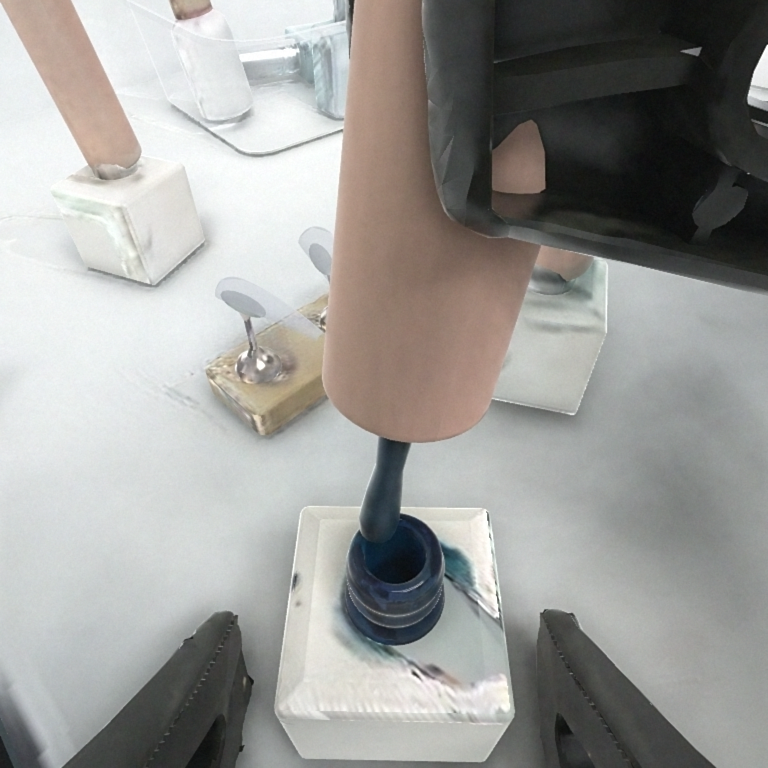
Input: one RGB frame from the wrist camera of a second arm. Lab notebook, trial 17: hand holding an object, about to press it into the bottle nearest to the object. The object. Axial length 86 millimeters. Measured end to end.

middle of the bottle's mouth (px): (395, 550)
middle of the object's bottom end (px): (376, 532)
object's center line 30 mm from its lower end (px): (415, 337)
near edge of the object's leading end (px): (376, 548)
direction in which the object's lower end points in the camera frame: [-0.12, 0.73, 0.67]
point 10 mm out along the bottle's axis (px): (396, 507)
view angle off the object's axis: 33 degrees
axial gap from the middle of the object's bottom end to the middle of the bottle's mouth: 1.1 mm
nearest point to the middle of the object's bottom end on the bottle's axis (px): (395, 546)
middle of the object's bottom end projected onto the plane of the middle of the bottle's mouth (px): (376, 536)
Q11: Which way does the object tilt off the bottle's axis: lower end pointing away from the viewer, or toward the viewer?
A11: toward
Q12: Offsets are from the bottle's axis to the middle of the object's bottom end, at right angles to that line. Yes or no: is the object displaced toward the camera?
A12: No
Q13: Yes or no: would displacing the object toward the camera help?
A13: Yes
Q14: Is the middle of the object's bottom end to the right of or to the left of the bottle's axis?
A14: left
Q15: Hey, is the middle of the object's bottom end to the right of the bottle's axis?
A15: no
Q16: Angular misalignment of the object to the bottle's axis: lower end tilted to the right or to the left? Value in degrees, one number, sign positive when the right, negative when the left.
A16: -7
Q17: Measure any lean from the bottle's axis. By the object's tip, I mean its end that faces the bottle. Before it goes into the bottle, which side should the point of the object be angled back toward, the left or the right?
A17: It should be angled back toward the right.
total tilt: 9 degrees
